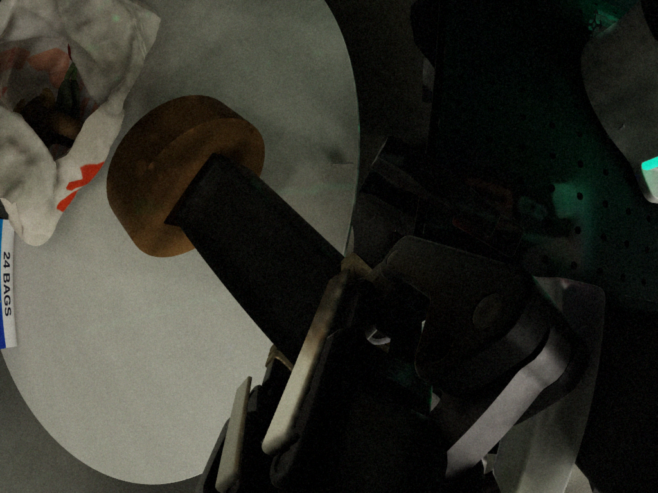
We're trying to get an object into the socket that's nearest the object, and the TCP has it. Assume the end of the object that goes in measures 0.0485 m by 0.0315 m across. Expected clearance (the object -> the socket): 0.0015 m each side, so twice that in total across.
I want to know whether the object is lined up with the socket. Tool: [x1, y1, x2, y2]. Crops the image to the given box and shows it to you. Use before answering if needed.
[20, 10, 330, 320]
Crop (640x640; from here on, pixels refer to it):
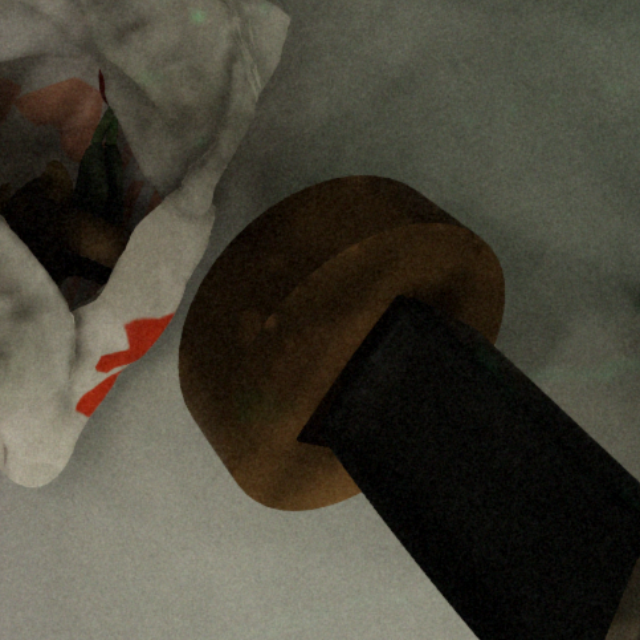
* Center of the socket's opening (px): (378, 380)
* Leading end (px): (393, 373)
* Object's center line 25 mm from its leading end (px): (438, 424)
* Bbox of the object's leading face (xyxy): [316, 294, 467, 439]
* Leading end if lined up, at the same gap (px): (382, 384)
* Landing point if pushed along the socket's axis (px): (389, 369)

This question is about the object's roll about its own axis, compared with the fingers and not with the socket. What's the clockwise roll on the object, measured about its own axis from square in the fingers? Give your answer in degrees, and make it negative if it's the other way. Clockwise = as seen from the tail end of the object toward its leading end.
6

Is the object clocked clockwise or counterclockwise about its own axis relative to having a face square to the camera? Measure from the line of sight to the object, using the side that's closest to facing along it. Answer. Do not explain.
Counterclockwise

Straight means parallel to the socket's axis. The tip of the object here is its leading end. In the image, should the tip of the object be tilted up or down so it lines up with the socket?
down

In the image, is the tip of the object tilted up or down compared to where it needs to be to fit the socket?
up

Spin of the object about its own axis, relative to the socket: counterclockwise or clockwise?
Counterclockwise

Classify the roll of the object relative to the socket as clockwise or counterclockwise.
Counterclockwise

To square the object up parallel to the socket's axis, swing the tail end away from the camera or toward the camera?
Away

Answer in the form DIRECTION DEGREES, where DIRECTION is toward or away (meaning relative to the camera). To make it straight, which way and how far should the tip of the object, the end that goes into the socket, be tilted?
toward 5

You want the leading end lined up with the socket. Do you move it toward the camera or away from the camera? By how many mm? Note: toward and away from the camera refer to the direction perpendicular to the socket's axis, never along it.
0 mm
